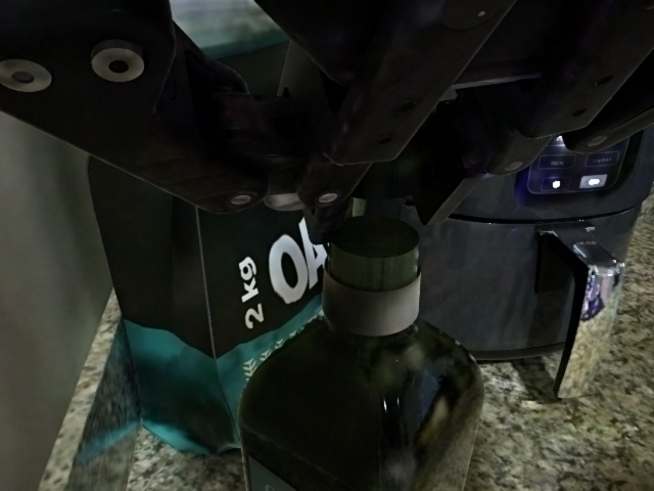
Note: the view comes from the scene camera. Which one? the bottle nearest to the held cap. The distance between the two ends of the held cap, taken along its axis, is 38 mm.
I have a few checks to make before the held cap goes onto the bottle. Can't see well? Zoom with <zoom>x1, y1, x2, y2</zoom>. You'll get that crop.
<zoom>300, 100, 490, 290</zoom>
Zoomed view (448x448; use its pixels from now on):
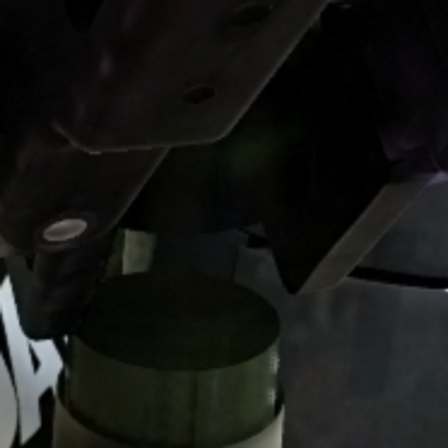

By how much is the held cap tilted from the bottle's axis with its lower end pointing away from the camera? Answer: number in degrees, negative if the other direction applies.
3.8

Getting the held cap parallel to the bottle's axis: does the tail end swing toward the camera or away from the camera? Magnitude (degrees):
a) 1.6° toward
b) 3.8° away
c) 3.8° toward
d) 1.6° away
b

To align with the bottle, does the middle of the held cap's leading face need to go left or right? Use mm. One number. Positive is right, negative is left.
0

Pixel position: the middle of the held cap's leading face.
(184, 174)

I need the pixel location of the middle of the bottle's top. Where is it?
(173, 316)

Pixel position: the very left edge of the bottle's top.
(67, 310)

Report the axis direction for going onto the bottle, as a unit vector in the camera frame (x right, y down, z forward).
[-0.01, 0.87, 0.50]

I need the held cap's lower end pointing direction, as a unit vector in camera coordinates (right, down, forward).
[0.06, 0.83, 0.55]

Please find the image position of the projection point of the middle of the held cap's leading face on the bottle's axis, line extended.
(182, 173)

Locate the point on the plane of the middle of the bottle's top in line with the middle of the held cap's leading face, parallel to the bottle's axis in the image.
(175, 317)
